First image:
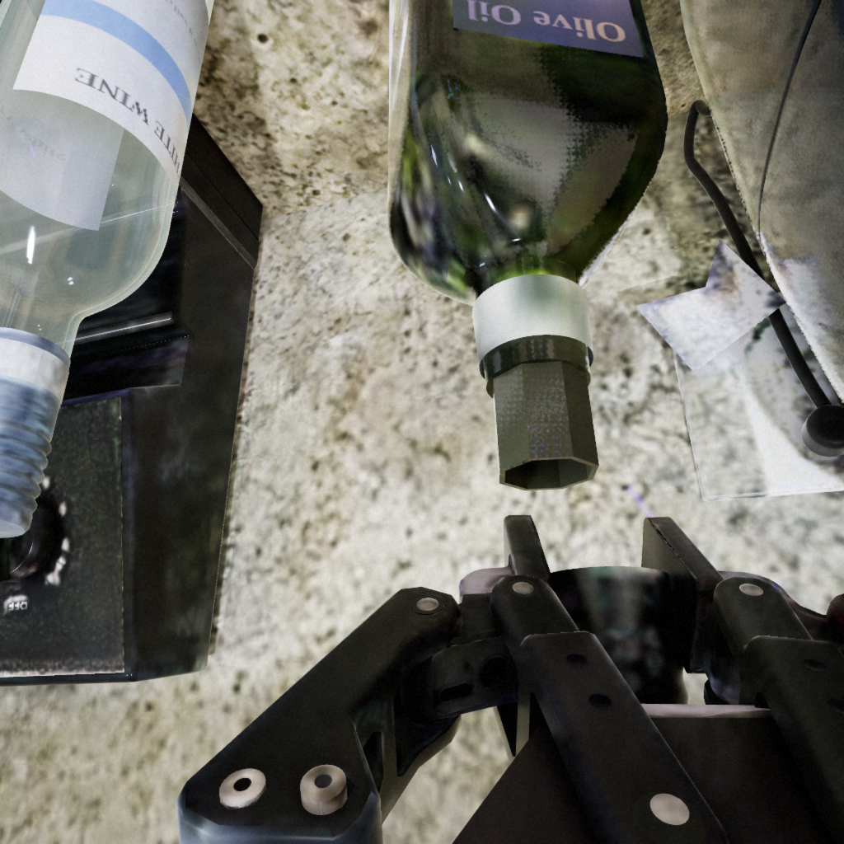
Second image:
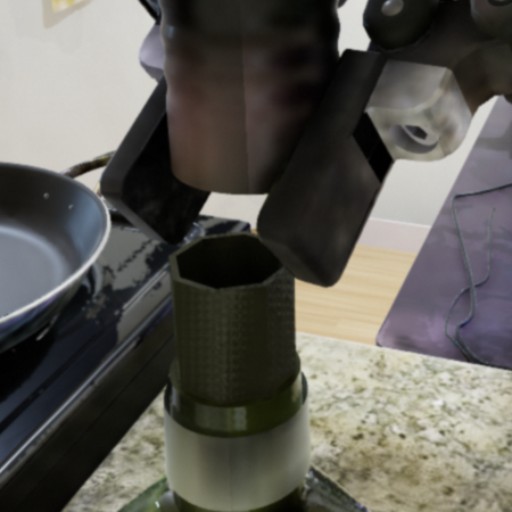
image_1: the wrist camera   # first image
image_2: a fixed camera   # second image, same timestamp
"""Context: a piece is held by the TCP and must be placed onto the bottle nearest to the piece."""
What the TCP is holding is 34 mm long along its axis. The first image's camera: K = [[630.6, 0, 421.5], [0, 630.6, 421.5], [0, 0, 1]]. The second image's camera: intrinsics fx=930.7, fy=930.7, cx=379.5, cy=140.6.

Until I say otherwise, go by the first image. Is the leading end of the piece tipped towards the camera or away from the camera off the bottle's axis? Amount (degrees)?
0 degrees
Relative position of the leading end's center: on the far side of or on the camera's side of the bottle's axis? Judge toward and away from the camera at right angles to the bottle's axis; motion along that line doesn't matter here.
Far side
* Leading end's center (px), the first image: [600, 579]
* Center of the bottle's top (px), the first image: [547, 474]
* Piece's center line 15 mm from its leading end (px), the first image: [608, 646]
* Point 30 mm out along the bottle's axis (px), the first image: [560, 597]
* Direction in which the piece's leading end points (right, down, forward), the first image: [0.01, -0.91, 0.42]
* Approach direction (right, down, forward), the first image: [-0.02, -0.91, 0.42]
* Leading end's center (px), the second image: [257, 160]
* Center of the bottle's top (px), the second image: [231, 260]
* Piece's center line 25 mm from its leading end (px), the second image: [251, 26]
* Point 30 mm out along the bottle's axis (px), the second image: [224, 120]
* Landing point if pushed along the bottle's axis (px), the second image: [261, 282]
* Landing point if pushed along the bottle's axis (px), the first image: [587, 478]
